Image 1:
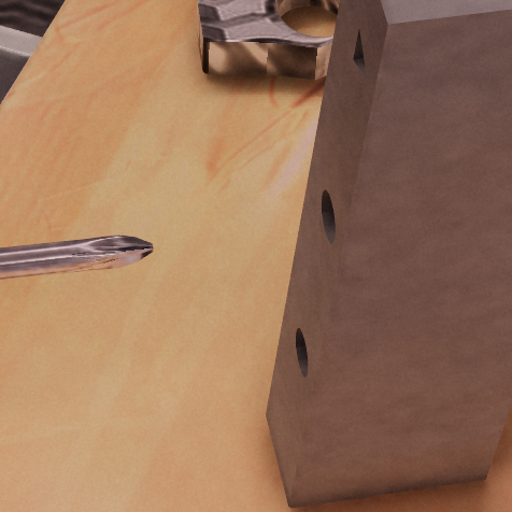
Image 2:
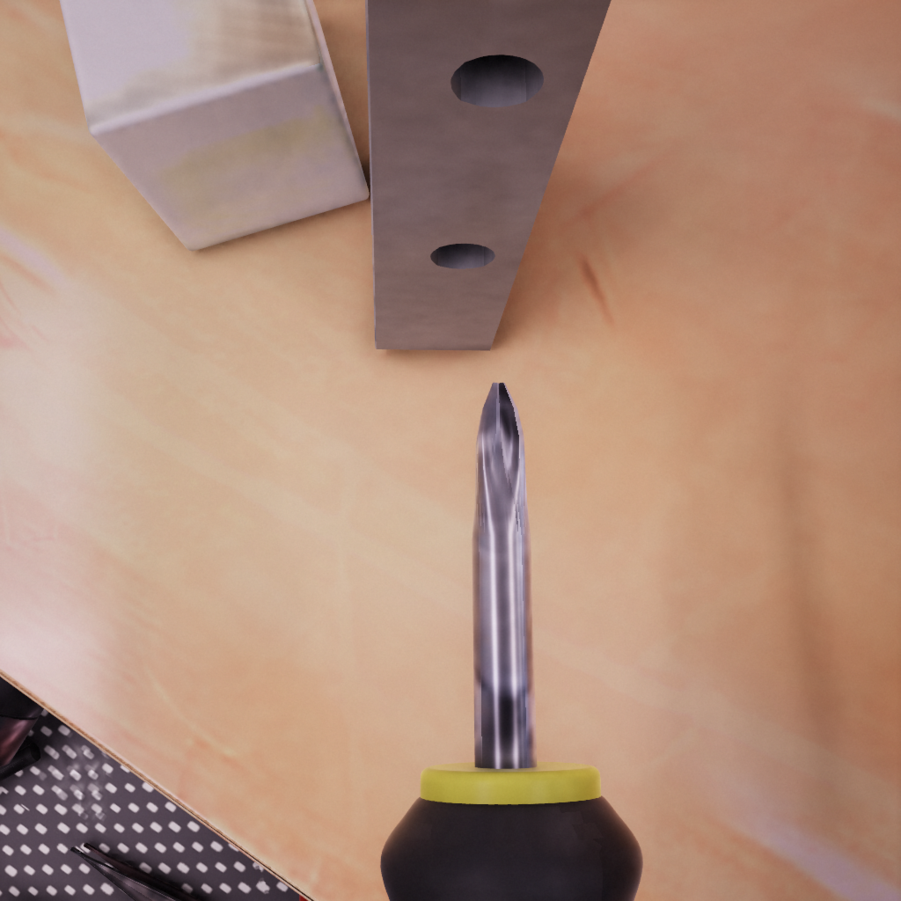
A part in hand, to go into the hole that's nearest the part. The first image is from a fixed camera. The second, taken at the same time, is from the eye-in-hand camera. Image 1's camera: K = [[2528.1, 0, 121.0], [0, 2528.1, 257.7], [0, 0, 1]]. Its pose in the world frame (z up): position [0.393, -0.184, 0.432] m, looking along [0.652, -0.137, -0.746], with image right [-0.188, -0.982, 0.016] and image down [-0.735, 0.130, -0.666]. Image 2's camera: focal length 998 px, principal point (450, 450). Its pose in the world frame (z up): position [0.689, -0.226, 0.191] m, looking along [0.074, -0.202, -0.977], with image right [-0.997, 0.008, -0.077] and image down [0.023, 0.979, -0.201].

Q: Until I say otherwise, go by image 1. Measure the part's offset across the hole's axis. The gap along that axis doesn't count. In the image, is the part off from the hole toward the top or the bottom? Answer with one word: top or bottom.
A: bottom
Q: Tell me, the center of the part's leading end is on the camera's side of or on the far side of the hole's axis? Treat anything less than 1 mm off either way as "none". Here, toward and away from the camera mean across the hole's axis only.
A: Far side
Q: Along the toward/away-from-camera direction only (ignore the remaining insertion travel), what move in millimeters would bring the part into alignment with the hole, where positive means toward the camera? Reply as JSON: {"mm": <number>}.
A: {"mm": 2}
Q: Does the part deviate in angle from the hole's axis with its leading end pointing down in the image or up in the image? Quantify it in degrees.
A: 1° down
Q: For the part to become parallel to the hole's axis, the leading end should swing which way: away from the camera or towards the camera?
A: Towards
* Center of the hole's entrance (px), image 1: (328, 216)
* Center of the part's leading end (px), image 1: (152, 247)
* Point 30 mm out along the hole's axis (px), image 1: (166, 237)
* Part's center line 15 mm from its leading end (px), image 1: (70, 256)
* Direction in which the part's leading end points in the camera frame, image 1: [0.98, -0.11, 0.16]
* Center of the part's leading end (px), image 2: (498, 384)
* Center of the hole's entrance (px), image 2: (496, 82)
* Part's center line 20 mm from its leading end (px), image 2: (501, 580)
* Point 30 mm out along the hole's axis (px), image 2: (501, 354)
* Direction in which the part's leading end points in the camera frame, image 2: [-0.01, -0.97, 0.24]
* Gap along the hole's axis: 32 mm
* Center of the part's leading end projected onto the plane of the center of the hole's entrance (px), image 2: (493, 96)
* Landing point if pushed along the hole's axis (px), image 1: (326, 224)
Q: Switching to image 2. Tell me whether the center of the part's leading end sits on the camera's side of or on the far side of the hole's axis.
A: Far side
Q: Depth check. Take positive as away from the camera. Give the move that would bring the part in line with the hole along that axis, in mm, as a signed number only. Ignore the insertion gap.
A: -3
